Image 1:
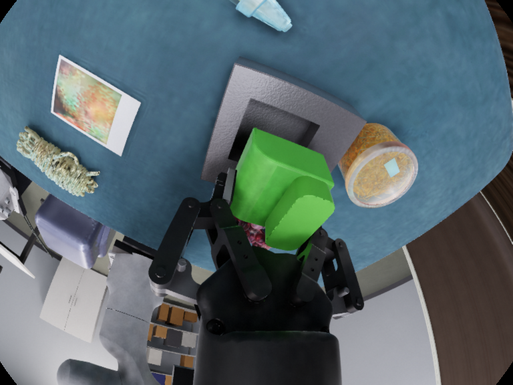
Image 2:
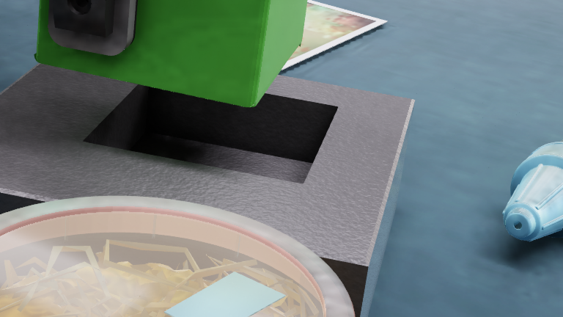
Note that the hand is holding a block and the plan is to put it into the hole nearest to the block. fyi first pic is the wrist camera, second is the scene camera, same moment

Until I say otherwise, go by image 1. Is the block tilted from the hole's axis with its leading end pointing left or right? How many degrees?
0°
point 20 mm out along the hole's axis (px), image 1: (273, 154)
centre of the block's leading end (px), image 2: (176, 53)
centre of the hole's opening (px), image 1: (272, 142)
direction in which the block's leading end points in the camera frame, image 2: [-0.14, 0.91, 0.39]
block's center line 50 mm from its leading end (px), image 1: (277, 214)
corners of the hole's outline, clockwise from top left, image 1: (250, 97), (320, 125), (288, 177), (227, 158)
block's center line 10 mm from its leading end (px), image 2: (180, 21)
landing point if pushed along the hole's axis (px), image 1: (273, 155)
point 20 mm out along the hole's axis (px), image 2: (225, 61)
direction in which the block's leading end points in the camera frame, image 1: [0.03, -0.68, 0.73]
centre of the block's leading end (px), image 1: (274, 170)
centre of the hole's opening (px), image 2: (219, 122)
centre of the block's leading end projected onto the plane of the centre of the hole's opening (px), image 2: (170, 122)
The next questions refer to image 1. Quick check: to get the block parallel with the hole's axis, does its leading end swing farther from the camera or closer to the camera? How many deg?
closer, 1°
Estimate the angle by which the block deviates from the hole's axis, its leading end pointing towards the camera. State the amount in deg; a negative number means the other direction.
-1
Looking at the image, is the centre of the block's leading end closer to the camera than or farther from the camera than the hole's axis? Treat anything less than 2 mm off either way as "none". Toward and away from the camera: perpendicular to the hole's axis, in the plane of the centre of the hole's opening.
farther
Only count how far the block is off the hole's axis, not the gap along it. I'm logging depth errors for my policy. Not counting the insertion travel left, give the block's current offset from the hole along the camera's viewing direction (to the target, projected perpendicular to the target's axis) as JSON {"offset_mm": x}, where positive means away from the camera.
{"offset_mm": 15.2}
